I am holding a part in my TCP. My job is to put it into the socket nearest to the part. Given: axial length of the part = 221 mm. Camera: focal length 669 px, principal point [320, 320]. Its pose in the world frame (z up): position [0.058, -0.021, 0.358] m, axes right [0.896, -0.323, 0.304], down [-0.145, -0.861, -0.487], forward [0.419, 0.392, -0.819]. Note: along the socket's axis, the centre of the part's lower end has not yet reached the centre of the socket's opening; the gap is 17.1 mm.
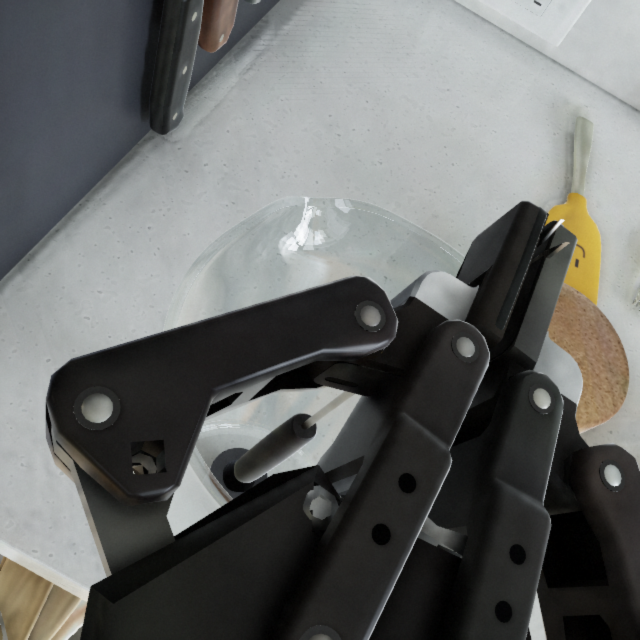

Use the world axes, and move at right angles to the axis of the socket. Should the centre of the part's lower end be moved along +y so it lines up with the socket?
Yes

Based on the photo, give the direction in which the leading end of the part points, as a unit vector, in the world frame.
[-0.06, 0.10, -0.99]

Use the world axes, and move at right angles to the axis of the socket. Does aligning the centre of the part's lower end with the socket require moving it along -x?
No

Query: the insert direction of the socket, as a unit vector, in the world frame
[0.00, 0.00, -1.00]

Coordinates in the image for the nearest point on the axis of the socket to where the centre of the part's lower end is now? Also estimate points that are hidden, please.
[246, 465]

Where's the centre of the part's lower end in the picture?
[244, 471]

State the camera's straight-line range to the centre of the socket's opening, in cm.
34.5 cm

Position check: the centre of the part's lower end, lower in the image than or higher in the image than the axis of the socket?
Lower

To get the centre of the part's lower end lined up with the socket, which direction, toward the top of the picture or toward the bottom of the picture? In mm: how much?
Up, 3.0 mm

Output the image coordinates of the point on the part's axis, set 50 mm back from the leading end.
[280, 444]

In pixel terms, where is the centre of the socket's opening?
[239, 475]

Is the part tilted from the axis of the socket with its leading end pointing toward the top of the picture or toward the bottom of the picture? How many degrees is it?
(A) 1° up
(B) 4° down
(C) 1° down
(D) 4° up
D

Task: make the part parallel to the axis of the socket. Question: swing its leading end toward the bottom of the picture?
Yes

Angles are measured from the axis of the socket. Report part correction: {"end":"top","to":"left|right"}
{"end":"top","to":"left"}

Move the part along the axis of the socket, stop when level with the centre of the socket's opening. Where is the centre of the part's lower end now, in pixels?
[237, 481]

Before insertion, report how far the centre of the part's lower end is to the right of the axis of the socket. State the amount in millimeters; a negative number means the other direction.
-0.6

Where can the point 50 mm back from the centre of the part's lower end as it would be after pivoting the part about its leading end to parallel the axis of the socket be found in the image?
[270, 434]
